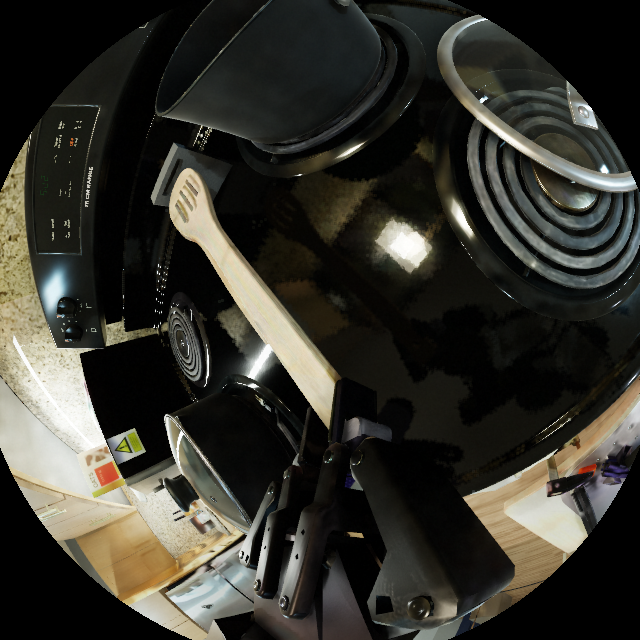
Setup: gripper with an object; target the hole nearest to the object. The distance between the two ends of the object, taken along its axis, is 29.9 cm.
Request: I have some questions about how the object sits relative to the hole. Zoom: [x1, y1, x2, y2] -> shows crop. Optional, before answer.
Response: [100, 120, 250, 270]
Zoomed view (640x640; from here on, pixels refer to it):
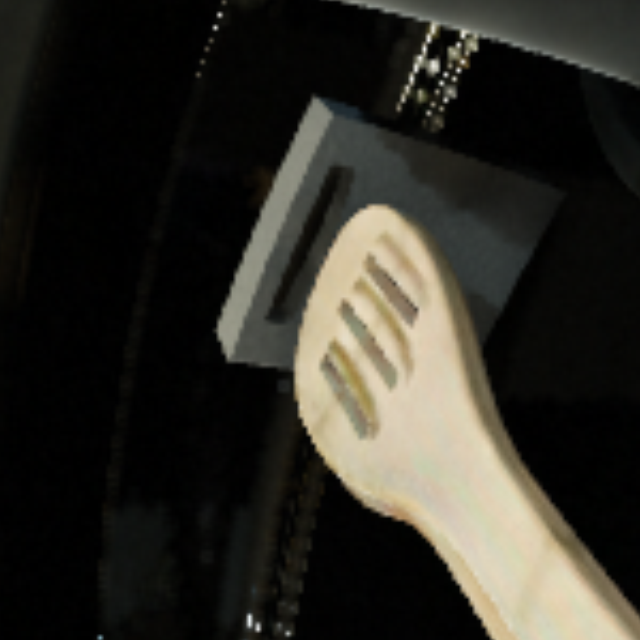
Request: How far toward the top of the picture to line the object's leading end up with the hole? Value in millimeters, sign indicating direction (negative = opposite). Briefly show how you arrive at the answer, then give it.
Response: Leading end at (328, 273), hole at (311, 246)
Gap along the axis ≈ 13.2 mm
Pushed straight in, it lands at (317, 255)
Its miss has a component of 10.6 px toward the bottom of the picture
Scale that way ≈ 3.07 px/mm
Offset = 10.6 / 3.07 = 3.5 mm
=> +3.5
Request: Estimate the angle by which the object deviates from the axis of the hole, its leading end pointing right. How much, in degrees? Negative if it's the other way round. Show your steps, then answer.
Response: Leading end at (328, 273)
50 mm back along its center line: (377, 352)
If it were straight, that would be at (381, 352)
The difference has a component of 2.9 px left
At about 4.5 px/mm, that's 2.9 / 4.5 = 0.6 mm
Its tail end leans asin(0.6 / 50) = 1° that way, so its leading end points right
=> +1
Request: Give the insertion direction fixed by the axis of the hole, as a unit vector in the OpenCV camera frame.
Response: [-0.63, -0.73, 0.27]
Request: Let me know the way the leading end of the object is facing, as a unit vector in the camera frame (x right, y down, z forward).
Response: [-0.62, -0.73, 0.28]
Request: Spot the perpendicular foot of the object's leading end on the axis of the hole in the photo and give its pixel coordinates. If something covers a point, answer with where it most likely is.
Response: (322, 263)
